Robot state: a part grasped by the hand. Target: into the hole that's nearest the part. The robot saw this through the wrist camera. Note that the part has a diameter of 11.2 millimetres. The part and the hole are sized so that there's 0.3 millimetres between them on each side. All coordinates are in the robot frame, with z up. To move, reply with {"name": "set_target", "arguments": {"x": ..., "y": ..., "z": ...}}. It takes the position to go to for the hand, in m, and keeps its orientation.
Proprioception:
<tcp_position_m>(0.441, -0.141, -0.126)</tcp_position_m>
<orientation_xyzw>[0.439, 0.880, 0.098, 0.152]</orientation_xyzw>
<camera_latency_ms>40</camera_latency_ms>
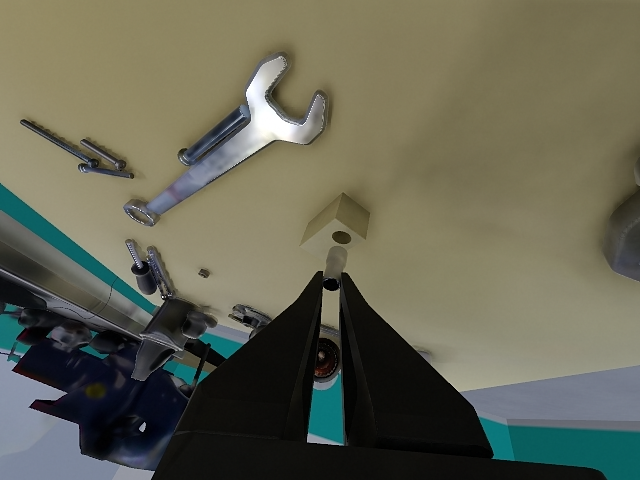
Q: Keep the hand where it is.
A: {"name": "set_target", "arguments": {"x": 0.441, "y": -0.141, "z": -0.126}}
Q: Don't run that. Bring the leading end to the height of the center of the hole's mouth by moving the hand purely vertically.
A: {"name": "set_target", "arguments": {"x": 0.441, "y": -0.141, "z": -0.136}}
